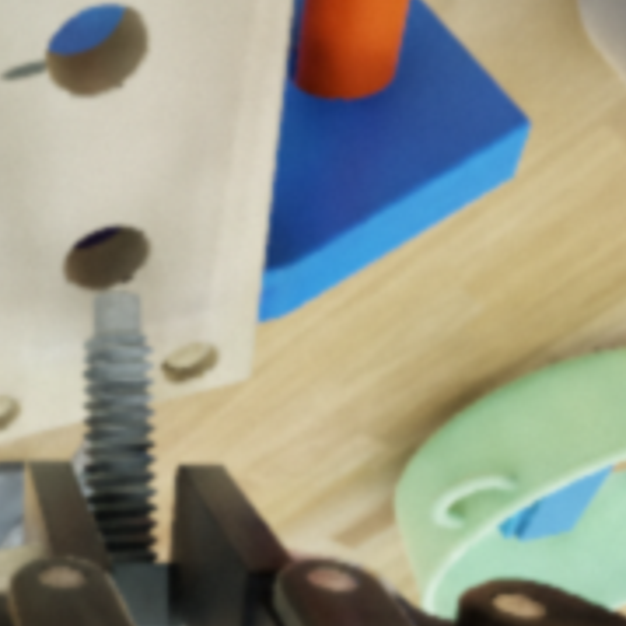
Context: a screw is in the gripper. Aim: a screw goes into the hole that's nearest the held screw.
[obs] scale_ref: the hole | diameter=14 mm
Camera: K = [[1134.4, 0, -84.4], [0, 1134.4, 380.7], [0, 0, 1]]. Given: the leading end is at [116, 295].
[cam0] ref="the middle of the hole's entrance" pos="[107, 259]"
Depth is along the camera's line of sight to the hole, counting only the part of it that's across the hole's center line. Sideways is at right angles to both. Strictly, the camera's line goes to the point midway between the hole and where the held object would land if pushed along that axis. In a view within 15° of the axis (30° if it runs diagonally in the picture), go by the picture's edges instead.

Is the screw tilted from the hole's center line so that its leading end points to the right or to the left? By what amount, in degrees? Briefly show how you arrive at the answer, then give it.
Leading end at [116, 295]
30 mm back along its center line: [120, 486]
If it were straight, that would be at [180, 446]
The difference has a component of 73.7 px to the left
At about 6.9 px/mm, that's 73.7 / 6.9 = 10.7 mm
Its tail end leans asin(10.7 / 30) = 21° that way, so its leading end points to the right
Answer: right, 21°
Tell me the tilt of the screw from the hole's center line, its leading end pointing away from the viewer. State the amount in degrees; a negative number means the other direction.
-25
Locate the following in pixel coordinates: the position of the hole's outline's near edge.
[95, 231]
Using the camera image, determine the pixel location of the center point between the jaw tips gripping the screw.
[119, 523]
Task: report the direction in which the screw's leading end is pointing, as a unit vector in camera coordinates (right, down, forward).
[0.01, -0.99, 0.17]
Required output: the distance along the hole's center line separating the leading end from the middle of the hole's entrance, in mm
8.1 mm
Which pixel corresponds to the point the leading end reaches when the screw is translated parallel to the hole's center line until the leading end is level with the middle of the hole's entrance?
[101, 260]
